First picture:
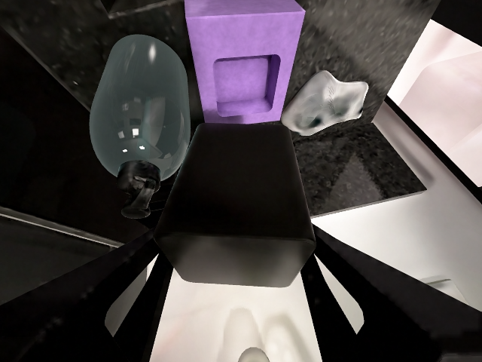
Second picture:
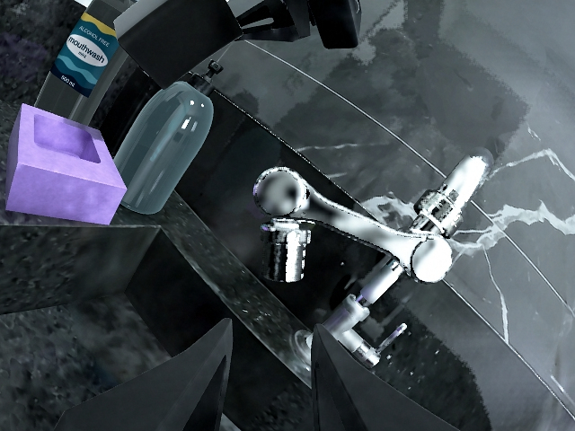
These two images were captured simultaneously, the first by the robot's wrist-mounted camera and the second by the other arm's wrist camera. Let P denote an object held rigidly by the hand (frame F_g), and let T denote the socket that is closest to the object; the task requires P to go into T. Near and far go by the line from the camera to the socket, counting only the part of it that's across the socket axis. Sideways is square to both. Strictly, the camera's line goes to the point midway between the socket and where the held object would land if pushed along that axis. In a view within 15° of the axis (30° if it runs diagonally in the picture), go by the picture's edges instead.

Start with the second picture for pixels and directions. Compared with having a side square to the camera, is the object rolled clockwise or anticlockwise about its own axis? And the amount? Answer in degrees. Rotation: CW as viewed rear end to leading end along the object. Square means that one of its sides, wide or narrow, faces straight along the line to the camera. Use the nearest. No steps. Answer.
Anticlockwise, 23°

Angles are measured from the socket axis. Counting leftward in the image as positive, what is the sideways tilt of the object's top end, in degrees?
-17°

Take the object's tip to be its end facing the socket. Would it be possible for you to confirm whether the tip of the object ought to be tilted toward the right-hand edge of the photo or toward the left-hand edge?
It ought to be tilted toward the right-hand edge.

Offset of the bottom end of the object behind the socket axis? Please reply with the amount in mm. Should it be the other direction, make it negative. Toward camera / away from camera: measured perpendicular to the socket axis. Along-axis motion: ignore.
7.3
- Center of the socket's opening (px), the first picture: (246, 89)
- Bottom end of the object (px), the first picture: (242, 160)
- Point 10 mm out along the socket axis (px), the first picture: (248, 94)
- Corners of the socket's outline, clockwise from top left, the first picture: (211, 59), (282, 53), (271, 111), (218, 117)
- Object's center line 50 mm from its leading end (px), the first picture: (238, 210)
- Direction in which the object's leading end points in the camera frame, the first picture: [0.05, -0.72, 0.69]
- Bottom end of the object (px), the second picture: (137, 54)
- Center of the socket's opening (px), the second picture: (65, 137)
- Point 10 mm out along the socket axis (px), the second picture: (69, 128)
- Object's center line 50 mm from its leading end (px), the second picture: (183, 19)
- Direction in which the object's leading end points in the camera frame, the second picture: [-0.82, 0.57, 0.07]
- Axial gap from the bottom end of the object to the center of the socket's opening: 97.3 mm
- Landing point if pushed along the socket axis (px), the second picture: (85, 143)
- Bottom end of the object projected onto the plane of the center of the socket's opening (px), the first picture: (226, 91)

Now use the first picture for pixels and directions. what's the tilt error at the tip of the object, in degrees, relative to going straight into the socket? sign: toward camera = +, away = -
-15°

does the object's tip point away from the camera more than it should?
yes
